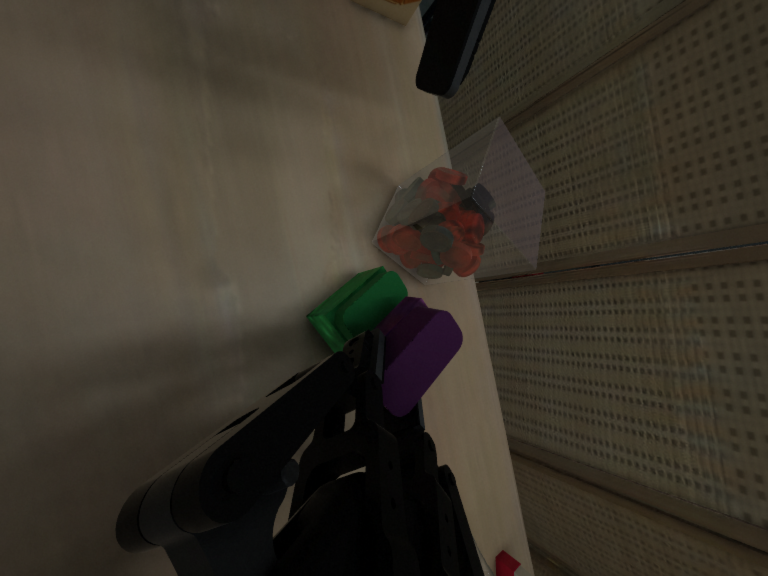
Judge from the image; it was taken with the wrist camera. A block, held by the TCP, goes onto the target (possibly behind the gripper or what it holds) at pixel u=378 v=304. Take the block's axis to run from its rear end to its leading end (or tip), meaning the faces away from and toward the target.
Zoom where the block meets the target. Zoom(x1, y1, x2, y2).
zoom(250, 210, 490, 450)
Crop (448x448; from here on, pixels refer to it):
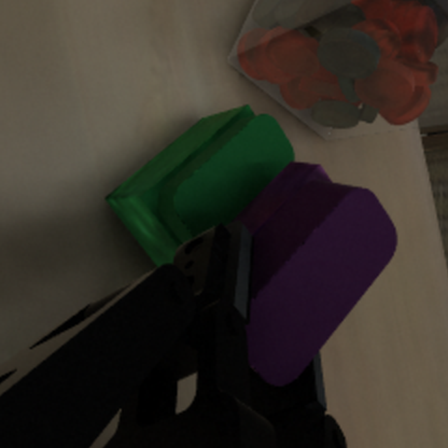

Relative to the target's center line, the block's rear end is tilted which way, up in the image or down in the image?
Down

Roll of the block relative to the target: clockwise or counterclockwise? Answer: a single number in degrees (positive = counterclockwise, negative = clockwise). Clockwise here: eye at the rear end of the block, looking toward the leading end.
4

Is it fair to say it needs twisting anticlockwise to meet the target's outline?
No

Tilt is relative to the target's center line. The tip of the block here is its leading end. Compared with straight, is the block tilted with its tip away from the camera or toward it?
It's tilted with its tip away from the camera.

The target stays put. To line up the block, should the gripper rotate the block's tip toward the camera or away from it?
Rotate the tip 7° toward the camera.

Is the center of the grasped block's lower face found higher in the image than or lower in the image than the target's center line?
Lower

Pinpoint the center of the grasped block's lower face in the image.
(256, 249)

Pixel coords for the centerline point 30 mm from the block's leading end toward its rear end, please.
(305, 273)

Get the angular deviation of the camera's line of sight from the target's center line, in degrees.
35°

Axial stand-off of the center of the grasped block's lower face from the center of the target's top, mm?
8.1 mm

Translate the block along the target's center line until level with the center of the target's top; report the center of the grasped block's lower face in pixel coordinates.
(243, 248)
